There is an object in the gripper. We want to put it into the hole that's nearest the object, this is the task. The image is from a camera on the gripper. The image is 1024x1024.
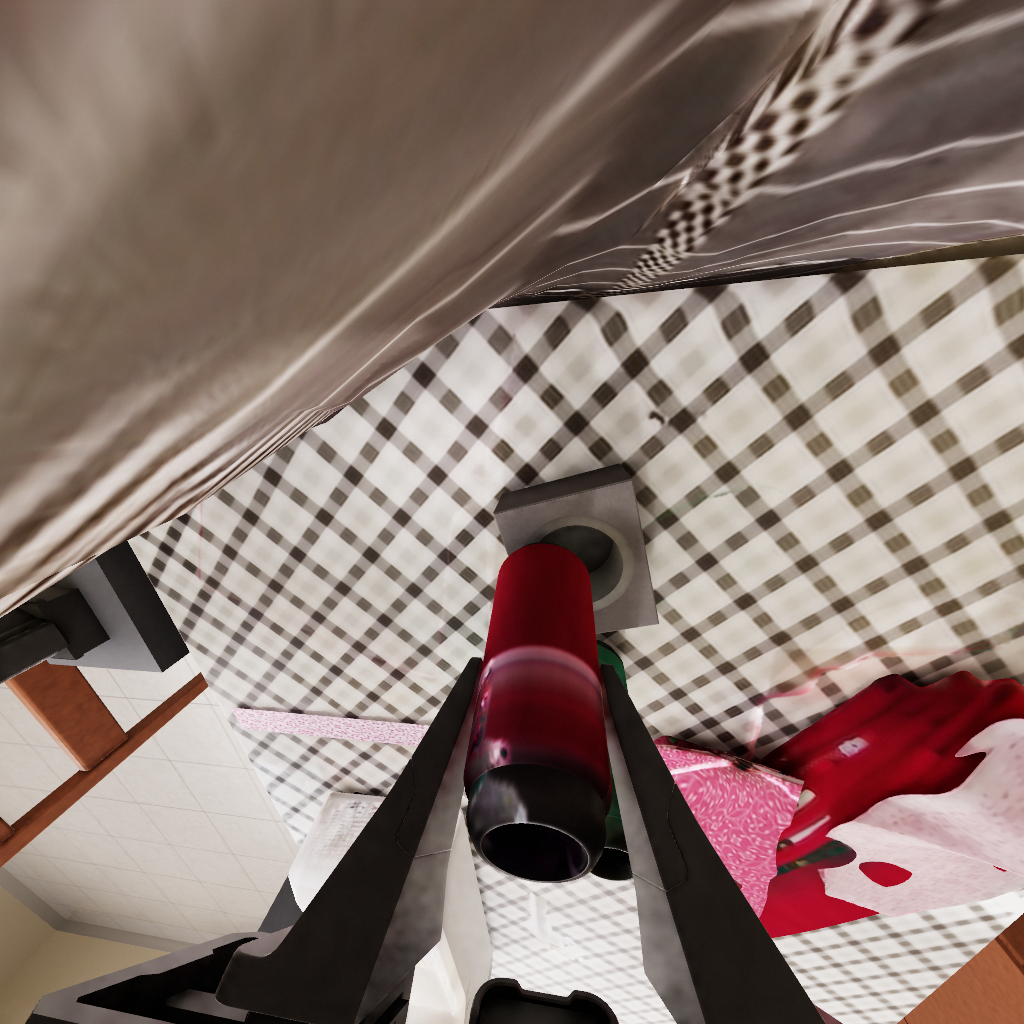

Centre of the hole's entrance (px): x=575, y=567
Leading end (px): x=543, y=576
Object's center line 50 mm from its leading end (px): x=541, y=642
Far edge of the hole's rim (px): x=576, y=605
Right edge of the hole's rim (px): x=623, y=566
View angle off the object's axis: 33°
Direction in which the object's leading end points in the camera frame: [0.11, -0.37, 0.92]
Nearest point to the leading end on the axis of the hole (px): x=576, y=570
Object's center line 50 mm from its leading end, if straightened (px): x=540, y=641
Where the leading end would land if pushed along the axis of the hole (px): x=543, y=572
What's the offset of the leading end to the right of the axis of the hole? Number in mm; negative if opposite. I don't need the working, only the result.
-18
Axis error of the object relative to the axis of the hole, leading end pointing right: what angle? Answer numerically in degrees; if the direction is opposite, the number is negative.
0
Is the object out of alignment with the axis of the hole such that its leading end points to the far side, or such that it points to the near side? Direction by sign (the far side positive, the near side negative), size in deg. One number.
-1
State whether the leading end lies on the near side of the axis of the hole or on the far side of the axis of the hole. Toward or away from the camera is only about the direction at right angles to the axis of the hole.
Far side
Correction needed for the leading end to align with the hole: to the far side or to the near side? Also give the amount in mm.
Near side, 3 mm
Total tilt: 1°
